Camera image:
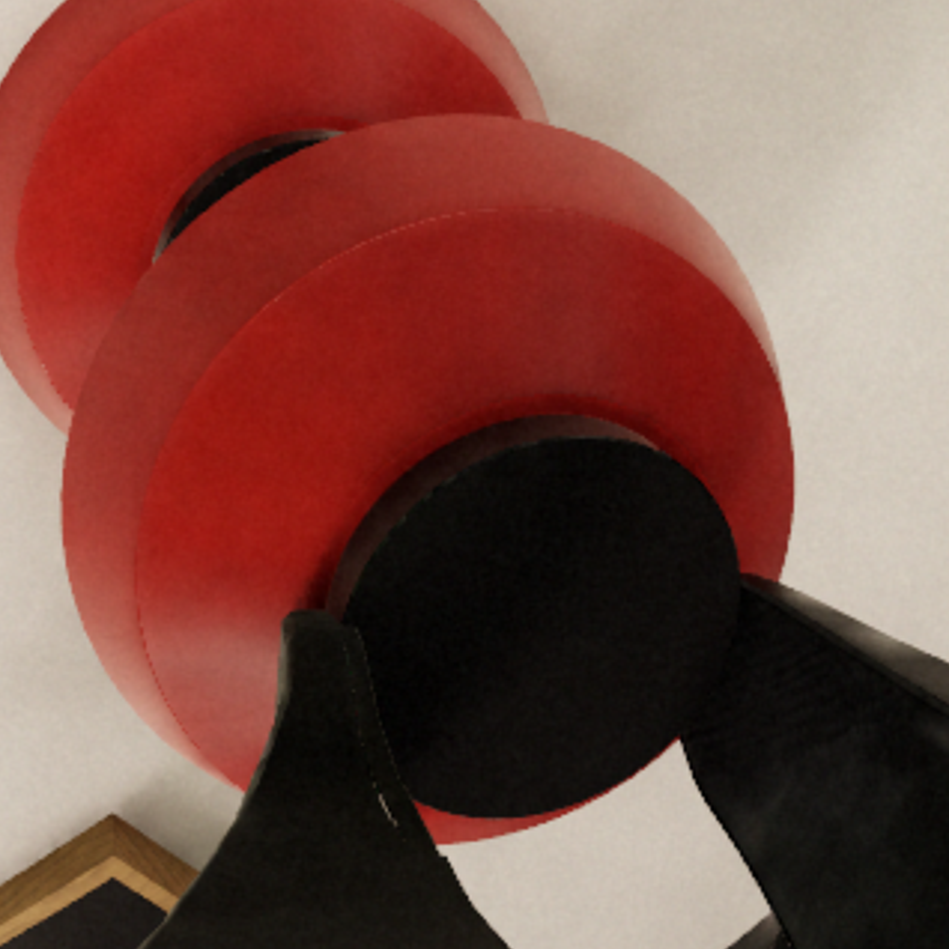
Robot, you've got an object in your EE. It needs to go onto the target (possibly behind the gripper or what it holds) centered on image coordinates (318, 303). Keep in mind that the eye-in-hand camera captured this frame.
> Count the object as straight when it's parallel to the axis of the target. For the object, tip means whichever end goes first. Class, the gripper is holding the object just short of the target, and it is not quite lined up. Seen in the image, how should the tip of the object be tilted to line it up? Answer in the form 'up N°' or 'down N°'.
up 7°

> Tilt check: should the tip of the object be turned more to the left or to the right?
left

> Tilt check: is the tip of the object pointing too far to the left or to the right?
right

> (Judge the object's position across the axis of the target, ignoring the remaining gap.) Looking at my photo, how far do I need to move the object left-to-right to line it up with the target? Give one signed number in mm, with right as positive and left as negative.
-17 mm

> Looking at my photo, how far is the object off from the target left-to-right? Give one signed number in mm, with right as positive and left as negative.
+17 mm

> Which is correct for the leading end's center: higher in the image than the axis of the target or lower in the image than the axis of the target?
lower
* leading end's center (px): (451, 508)
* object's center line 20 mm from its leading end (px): (495, 567)
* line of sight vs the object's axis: 27°
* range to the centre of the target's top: 15.6 cm
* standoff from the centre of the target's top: 16 mm
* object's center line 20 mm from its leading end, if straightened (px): (497, 586)
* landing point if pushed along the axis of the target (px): (420, 455)
